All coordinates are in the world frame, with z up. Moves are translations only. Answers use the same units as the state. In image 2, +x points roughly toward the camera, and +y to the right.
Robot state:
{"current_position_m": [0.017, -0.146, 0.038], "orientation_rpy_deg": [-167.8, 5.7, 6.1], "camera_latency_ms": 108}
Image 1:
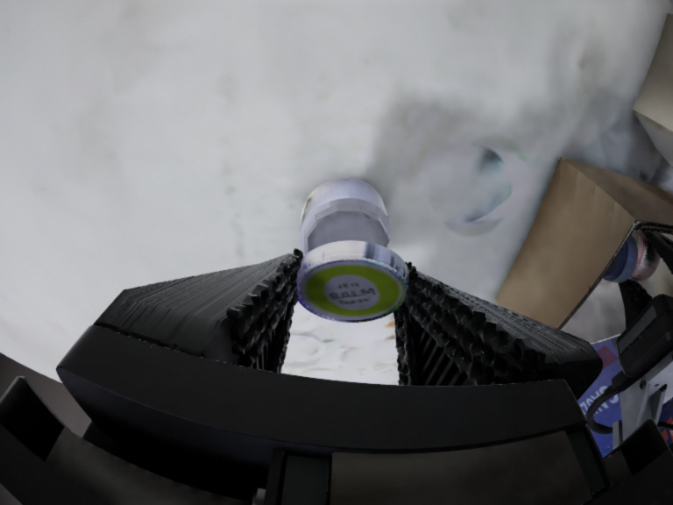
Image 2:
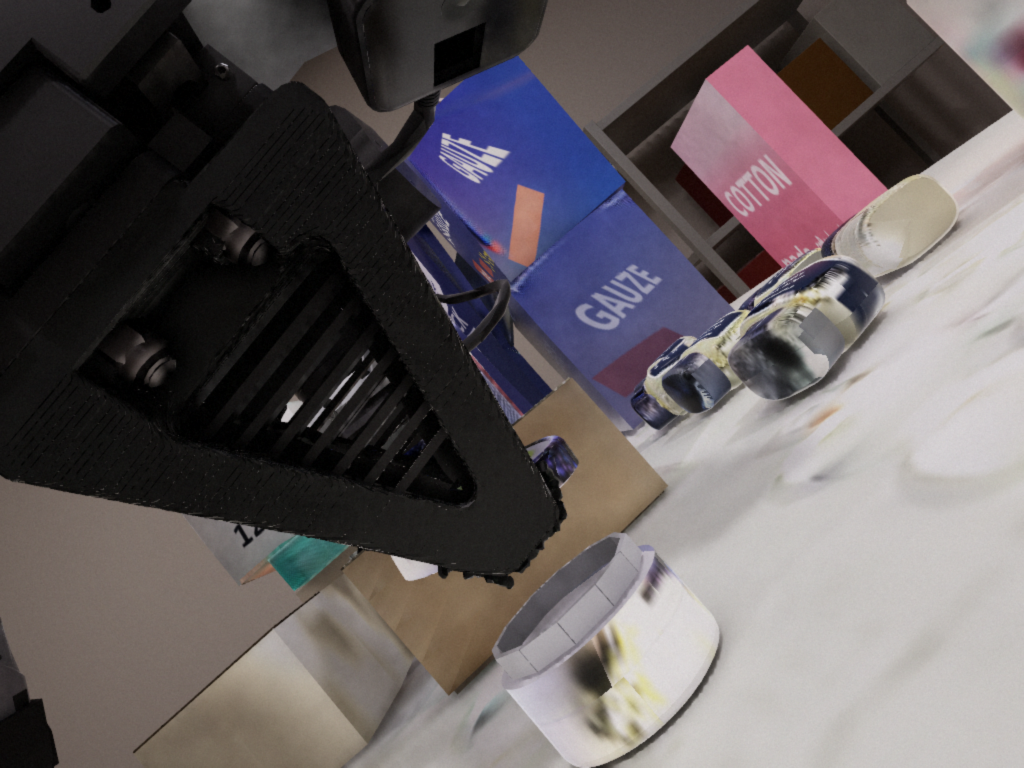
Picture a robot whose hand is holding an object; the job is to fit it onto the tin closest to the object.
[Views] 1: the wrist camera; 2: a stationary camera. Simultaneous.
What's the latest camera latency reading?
108 ms

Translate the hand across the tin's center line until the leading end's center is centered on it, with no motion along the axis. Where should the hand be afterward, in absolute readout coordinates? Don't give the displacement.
[0.018, -0.146, 0.038]
